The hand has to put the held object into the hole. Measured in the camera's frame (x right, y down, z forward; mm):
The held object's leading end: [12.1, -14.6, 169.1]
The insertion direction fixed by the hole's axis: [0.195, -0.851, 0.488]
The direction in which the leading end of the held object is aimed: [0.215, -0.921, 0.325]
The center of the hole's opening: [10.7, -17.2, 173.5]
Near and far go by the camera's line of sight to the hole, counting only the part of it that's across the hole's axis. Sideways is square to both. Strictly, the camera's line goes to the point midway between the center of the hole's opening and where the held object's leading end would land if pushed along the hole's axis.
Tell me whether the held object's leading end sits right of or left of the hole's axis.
Right
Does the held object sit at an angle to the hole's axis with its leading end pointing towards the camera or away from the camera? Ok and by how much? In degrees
10 degrees towards
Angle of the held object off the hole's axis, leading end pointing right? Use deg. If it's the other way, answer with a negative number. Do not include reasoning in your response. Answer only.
1
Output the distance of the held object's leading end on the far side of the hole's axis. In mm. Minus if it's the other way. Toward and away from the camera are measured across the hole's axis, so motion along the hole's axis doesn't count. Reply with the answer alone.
-2.6
